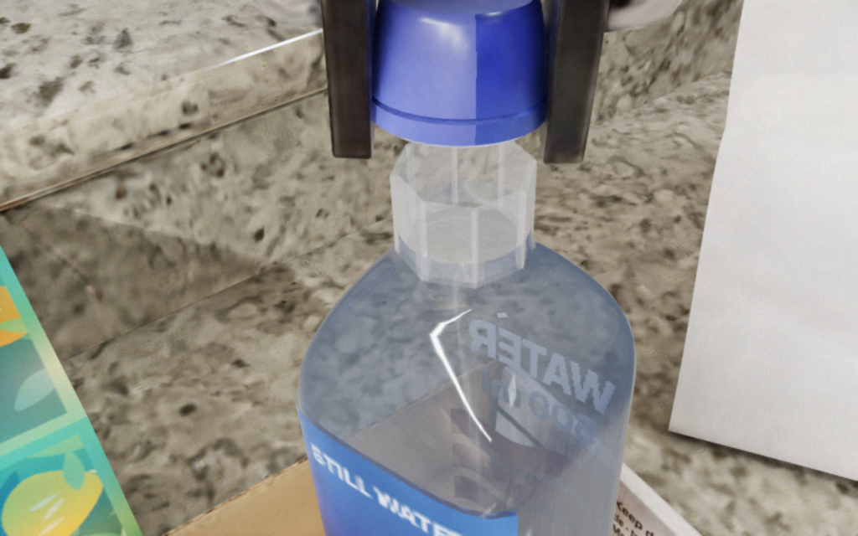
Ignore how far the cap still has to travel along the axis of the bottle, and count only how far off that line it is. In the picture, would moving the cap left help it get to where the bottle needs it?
No
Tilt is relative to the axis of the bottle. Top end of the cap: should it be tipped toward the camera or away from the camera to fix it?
toward
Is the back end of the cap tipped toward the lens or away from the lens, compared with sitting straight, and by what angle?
Away from the lens, 10°
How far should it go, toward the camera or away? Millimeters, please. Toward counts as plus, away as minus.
+7 mm
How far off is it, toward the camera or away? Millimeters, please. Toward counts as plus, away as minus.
-7 mm
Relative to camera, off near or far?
Far
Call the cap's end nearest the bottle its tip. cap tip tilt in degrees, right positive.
-2
